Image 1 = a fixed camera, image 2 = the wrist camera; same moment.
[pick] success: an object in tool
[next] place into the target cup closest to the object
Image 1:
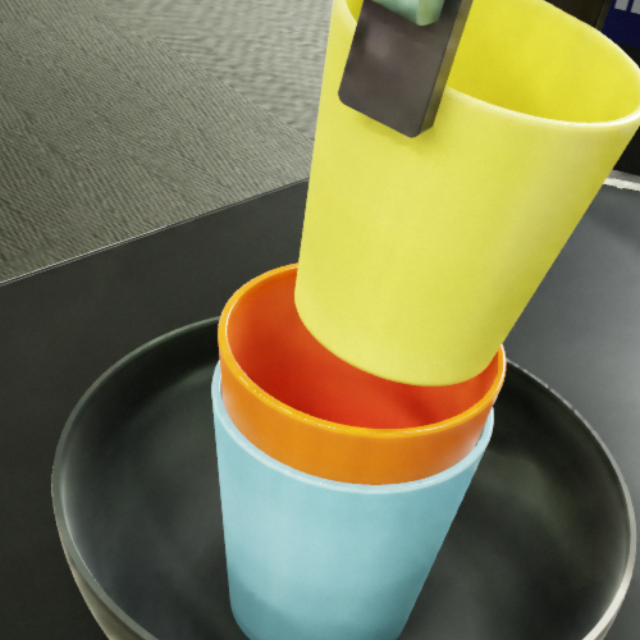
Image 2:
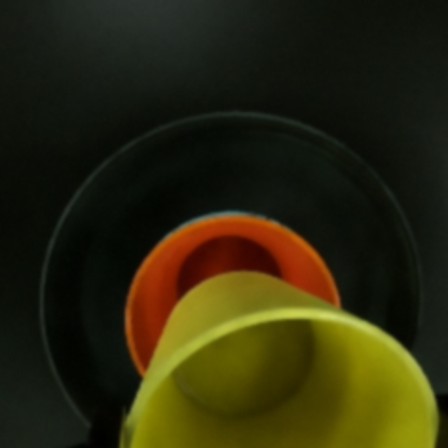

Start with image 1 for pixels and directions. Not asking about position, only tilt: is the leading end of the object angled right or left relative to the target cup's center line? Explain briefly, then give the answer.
Leading end at (394,324)
50 mm back along its center line: (452,162)
If it were straight, that would be at (425,159)
The difference has a component of 27.8 px right
At about 4.09 px/mm, that's 27.8 / 4.09 = 6.8 mm
Its back end leans asin(6.8 / 50) = 8° that way, so its leading end points left
Final answer: left
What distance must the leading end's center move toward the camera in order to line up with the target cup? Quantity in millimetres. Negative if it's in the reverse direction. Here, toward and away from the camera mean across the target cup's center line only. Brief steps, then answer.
Image 1: leading end at (394,324), target cup at (365,340)
Image 2: leading end at (240,346), target cup at (233,324)
Let g be the gap along the axis, d the offset away from image 1's camera, and s the offset to the right in image 1
s ≈ 6.7 mm
In image 1 it looks 5.6 mm out along the axis: 0.81 g + 0.58 d - 0.01 s = 5.6
In image 2 it looks 1.7 mm across the axis (right is positive): 0.93 d + 0.36 s = 1.7
Solving: g = 7.5 mm, d = -0.8 mm
Final answer: -0.8
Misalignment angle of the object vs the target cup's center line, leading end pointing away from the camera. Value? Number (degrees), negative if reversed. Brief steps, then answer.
If it were straight, the object would be seen about 55° from end-on
It's seen about 58° from end-on
Its back end leans 58 - 55 = 3° away from the camera, so its leading end points toward the camera
Final answer: -3
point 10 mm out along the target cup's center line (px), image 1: (370,310)
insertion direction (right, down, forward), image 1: [-0.19, 0.76, 0.62]
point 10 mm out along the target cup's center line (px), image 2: (234,330)
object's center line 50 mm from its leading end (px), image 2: (263,408)
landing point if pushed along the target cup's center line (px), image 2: (239,341)
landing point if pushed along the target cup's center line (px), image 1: (389,346)
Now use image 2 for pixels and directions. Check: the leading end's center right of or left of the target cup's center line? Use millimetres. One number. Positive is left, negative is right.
-2.4
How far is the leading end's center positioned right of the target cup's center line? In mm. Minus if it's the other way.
+2.4
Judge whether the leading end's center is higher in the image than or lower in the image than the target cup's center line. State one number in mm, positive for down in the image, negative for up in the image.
+6.3
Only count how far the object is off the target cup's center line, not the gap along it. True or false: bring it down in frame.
False
